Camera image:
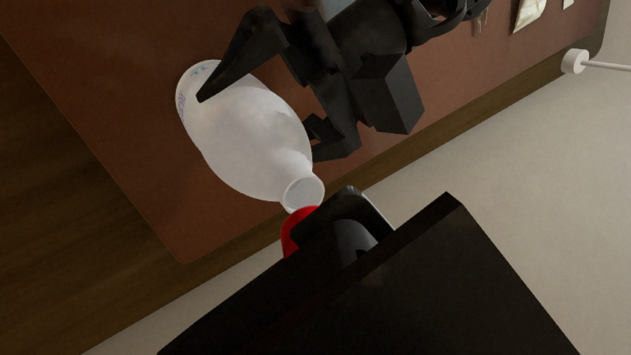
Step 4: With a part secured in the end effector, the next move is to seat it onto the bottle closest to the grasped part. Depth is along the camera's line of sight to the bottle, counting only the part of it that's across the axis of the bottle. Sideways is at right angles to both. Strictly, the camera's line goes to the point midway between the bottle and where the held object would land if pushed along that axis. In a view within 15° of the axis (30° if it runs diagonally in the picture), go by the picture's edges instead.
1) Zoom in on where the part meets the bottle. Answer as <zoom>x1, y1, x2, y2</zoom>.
<zoom>230, 160, 380, 310</zoom>
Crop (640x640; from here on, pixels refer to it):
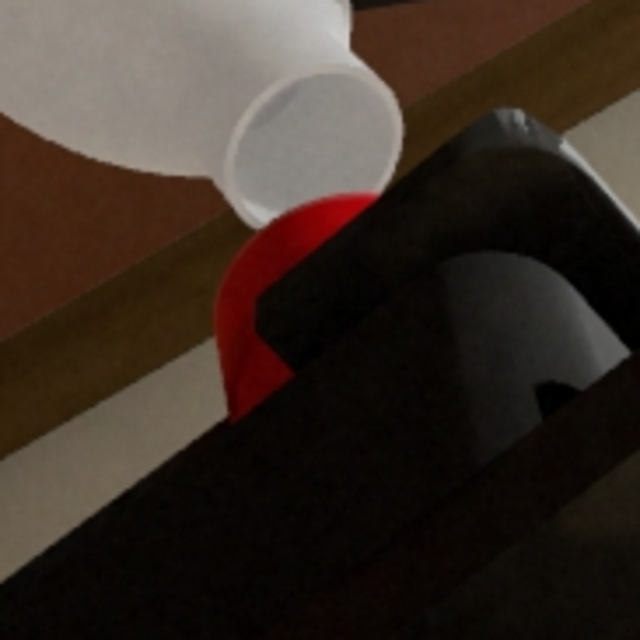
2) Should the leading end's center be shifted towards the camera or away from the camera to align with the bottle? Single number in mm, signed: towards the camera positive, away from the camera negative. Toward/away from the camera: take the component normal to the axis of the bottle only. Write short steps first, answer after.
Leading end at (348, 307), bottle at (316, 153)
Gap along the axis ≈ 21.0 mm
Pushed straight on, it lands at (276, 217)
Its miss has a component of 21.5 px away from the camera
Scale that way ≈ 6.21 px/mm
Offset = 21.5 / 6.21 = 3.5 mm
=> 3.5
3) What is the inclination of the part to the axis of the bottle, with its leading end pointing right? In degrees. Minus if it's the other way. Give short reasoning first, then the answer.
Leading end at (348, 307)
10 mm back along its center line: (363, 361)
If it were straight, that would be at (388, 357)
The difference has a component of 21.5 px left
At about 9.25 px/mm, that's 21.5 / 9.25 = 2.3 mm
Its back end leans asin(2.3 / 10) = 13° that way, so its leading end points right
=> 13
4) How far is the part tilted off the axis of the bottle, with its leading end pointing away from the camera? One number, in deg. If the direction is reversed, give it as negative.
10
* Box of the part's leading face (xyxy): [213, 190, 479, 415]
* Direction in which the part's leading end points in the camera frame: [-0.17, -0.44, 0.88]
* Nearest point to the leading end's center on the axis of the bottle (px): (393, 238)
